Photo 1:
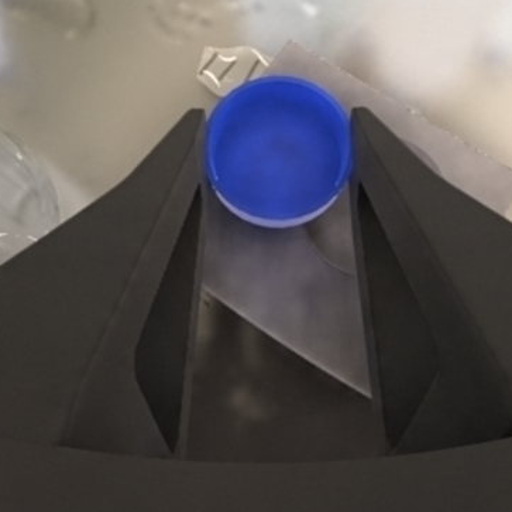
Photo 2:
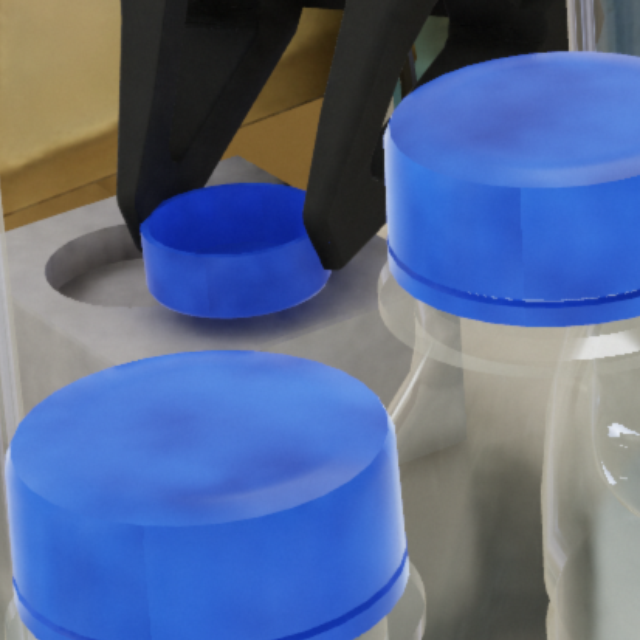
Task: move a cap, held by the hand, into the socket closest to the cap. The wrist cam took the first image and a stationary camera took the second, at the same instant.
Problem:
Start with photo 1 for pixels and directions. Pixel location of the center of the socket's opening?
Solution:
(376, 203)
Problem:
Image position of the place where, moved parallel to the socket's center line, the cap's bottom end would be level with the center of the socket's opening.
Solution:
(277, 164)
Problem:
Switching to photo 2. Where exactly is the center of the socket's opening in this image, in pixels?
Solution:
(144, 263)
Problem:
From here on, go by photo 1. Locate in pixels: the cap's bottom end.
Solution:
(277, 160)
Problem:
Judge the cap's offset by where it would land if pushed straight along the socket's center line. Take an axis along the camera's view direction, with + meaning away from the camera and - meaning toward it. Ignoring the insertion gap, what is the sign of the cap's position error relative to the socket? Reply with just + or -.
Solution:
+
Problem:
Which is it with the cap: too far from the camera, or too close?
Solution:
Too far from the camera, 2.8 mm.
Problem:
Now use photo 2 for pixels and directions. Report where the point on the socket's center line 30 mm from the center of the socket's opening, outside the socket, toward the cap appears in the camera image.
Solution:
(128, 92)
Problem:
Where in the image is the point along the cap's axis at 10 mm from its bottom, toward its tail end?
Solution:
(234, 225)
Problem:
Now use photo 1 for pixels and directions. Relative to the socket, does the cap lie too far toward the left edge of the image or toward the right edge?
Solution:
It lies too far toward the left edge.
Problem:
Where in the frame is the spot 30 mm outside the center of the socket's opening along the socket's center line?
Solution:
(403, 161)
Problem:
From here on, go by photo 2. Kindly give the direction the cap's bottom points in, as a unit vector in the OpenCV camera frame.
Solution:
[0.08, 0.91, 0.41]
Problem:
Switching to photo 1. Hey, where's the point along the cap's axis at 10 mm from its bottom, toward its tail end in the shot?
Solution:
(278, 146)
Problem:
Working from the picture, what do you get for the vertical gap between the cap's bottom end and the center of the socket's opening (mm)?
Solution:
3.0
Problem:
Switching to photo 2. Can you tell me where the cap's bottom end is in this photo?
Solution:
(239, 283)
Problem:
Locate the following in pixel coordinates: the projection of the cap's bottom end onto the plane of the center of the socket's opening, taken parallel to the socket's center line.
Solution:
(241, 300)
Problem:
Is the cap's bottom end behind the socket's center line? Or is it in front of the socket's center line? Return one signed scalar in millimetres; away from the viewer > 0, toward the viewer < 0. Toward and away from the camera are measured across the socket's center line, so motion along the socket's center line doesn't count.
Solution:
-16.9
